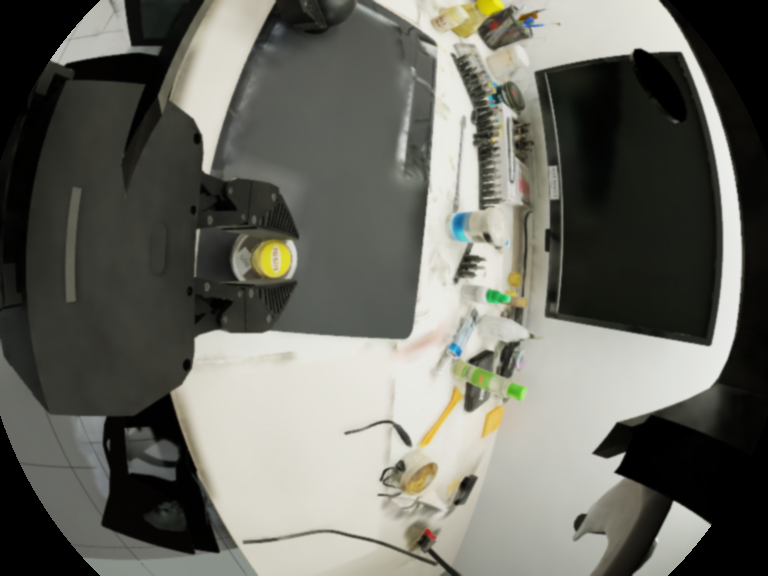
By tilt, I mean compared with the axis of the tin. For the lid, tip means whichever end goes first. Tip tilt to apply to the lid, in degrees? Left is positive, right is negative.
-11°
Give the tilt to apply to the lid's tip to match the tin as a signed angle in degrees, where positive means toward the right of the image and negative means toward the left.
+11°
